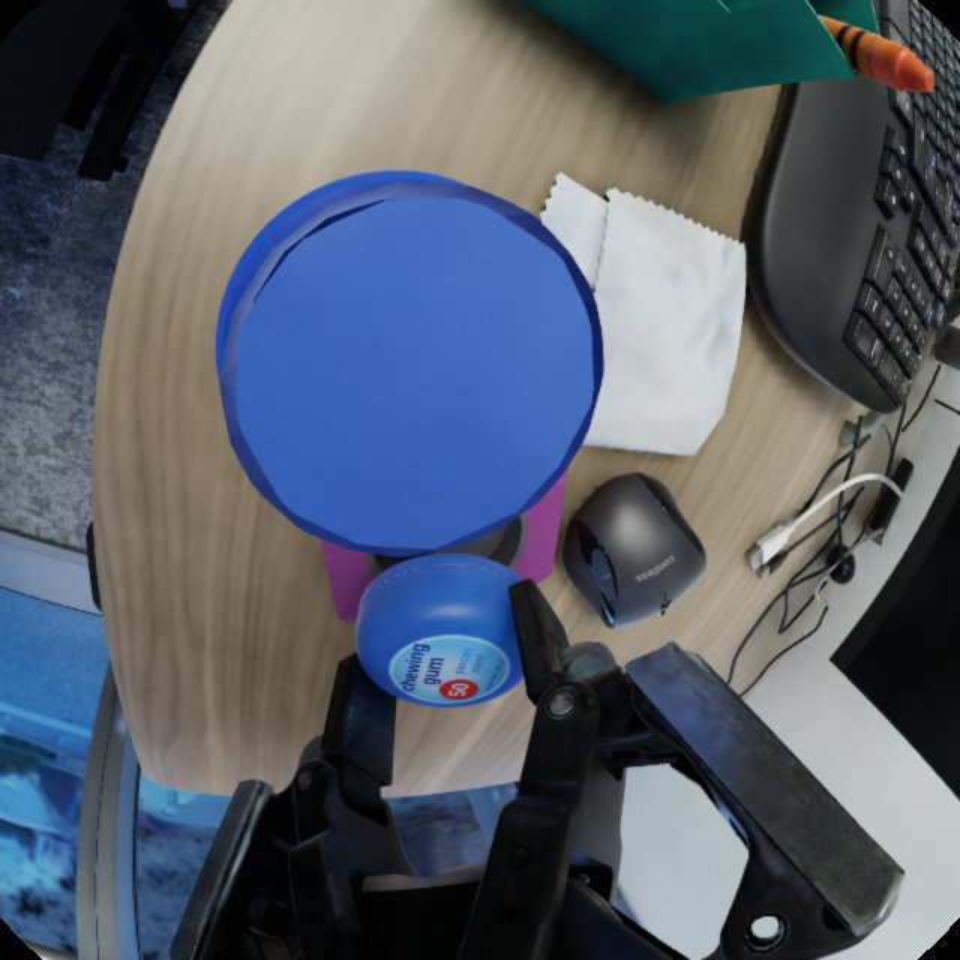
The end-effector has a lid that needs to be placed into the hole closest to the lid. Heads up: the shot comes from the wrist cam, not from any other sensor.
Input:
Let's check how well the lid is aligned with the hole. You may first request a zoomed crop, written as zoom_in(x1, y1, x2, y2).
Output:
zoom_in(270, 420, 610, 760)
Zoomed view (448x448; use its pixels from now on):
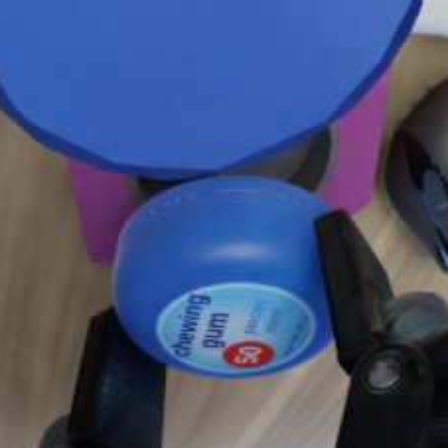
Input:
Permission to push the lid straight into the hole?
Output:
Not yet. Tilt the lid's back end 15 degrees right and 5 degrees away from the camera, pivoting on its leading end. Shift the lid 11 mm right and 4 mm away from the camera. Then slide it straight in.
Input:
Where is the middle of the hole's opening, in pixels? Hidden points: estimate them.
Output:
(237, 168)
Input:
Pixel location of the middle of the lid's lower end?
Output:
(234, 261)
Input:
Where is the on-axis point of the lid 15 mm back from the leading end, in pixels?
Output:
(236, 311)
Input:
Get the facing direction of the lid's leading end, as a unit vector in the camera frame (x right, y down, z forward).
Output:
[-0.08, -0.49, 0.87]
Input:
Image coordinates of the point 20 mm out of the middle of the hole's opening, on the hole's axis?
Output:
(260, 213)
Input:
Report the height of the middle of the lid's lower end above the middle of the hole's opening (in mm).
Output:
35 mm
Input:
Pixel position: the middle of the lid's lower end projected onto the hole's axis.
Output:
(279, 252)
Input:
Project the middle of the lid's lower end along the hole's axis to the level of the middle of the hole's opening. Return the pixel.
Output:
(198, 173)
